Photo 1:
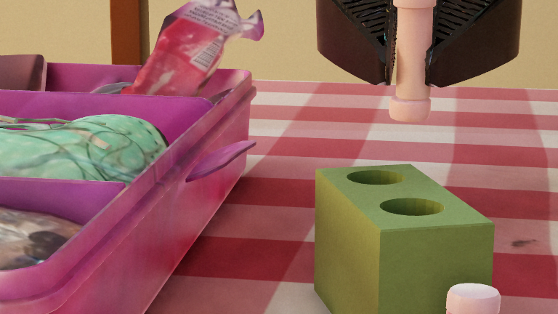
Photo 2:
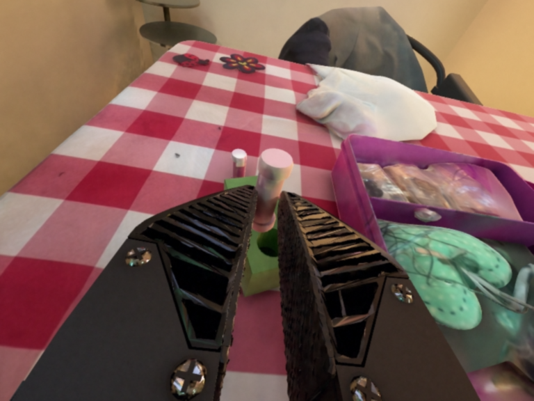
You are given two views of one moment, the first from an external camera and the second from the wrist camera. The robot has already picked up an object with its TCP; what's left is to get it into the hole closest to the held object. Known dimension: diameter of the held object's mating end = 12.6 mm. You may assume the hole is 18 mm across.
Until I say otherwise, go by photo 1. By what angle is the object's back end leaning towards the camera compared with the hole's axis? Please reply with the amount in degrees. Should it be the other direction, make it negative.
+3
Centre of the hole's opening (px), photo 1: (375, 177)
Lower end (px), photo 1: (409, 117)
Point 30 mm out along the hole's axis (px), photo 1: (378, 81)
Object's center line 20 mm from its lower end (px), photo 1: (411, 52)
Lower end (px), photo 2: (261, 222)
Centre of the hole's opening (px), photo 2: (272, 242)
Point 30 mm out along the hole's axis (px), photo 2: (285, 210)
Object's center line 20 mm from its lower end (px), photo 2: (268, 194)
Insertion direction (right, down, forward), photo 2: [-0.18, 0.62, 0.76]
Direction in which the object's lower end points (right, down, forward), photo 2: [-0.17, 0.67, 0.73]
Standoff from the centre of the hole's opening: 19.0 mm
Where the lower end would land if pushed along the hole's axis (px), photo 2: (255, 241)
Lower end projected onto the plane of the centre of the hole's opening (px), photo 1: (407, 177)
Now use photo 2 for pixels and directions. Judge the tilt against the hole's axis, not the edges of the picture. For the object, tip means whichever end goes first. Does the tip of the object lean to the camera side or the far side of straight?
It leans to the camera side, by 3°.
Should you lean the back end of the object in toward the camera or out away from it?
toward
